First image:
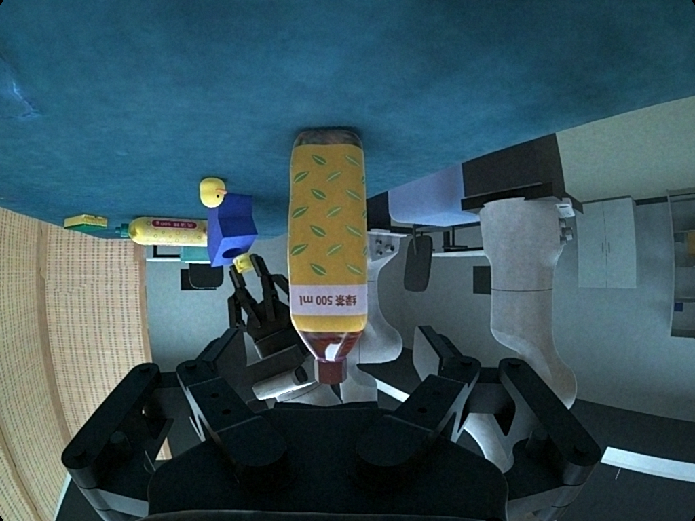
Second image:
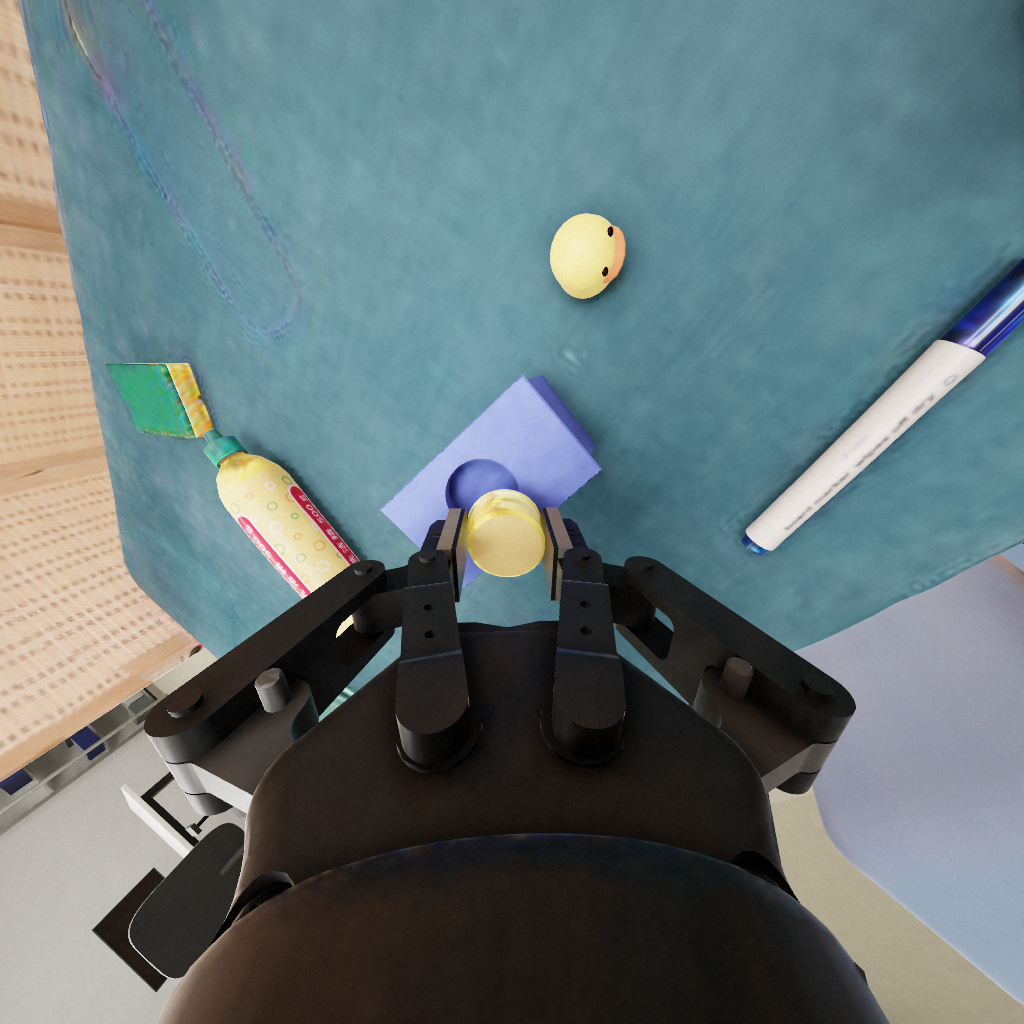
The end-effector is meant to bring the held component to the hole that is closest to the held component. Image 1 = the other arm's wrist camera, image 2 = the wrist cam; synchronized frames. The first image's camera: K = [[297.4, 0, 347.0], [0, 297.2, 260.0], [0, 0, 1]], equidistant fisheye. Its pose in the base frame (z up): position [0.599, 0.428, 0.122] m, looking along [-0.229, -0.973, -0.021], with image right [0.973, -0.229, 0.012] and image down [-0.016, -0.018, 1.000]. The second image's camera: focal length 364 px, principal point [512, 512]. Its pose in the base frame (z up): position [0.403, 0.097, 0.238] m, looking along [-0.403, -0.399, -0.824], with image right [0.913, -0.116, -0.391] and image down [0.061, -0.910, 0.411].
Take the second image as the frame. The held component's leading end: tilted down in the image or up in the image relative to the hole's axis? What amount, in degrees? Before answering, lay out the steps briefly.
Leading end at [504, 522]
20 mm back along its center line: [505, 543]
If it were straight, that would be at [505, 536]
The difference has a component of 7.5 px down in the image
At about 2.35 px/mm, that's 7.5 / 2.35 = 3.2 mm
Its back end leans asin(3.2 / 20) = 9° that way, so its leading end points up in the image
Answer: up, 9 degrees

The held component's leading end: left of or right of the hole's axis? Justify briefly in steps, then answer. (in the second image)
Leading end at [504, 522], hole at [482, 495]
Gap along the axis ≈ 9.1 mm
Pushed straight in, it lands at [504, 517]
Its miss has a component of 21.5 px right
Scale that way ≈ 2.1 px/mm
Offset = 21.5 / 2.1 = 10.2 mm
Answer: right

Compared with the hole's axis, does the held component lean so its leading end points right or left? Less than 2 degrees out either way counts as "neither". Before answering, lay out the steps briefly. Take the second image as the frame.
Leading end at [504, 522]
20 mm back along its center line: [505, 543]
If it were straight, that would be at [505, 536]
The difference has a component of 0.5 px right
At about 2.48 px/mm, that's 0.5 / 2.48 = 0.2 mm
Its back end leans asin(0.2 / 20) = 1° that way, so its leading end points left
Answer: neither

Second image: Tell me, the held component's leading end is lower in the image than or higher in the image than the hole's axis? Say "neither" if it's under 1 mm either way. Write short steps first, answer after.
Leading end at [504, 522], hole at [482, 495]
Gap along the axis ≈ 9.1 mm
Pushed straight in, it lands at [504, 517]
Its miss has a component of 22.6 px down in the image
Scale that way ≈ 2.05 px/mm
Offset = 22.6 / 2.05 = 11.0 mm
Answer: lower
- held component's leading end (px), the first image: [242, 256]
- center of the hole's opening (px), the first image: [232, 253]
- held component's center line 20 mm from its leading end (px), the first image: [246, 268]
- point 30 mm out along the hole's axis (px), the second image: [478, 510]
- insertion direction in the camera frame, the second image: [-0.03, -0.24, 0.97]
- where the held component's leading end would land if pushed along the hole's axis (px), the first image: [240, 252]
